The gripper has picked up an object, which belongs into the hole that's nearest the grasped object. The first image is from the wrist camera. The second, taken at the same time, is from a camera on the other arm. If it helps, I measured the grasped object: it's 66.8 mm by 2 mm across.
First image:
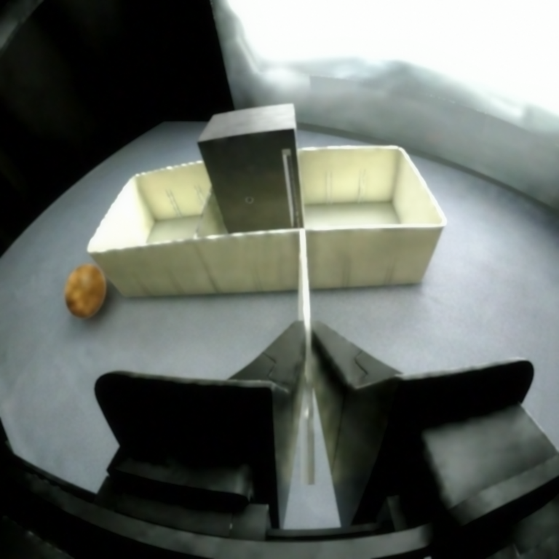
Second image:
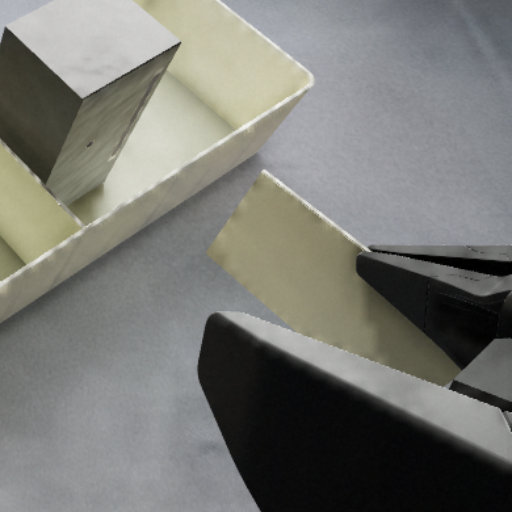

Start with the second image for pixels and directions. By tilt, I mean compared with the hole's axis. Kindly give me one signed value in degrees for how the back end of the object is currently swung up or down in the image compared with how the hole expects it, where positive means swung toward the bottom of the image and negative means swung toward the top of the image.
-3°

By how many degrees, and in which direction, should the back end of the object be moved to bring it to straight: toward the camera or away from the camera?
3°, away from the camera

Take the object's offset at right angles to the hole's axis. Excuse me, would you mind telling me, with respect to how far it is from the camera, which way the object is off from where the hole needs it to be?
Too far from the camera

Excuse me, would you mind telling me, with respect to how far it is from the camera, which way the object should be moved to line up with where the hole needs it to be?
Nearer the camera

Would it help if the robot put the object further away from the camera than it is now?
No

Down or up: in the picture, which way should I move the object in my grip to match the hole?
up

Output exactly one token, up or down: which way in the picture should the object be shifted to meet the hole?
up
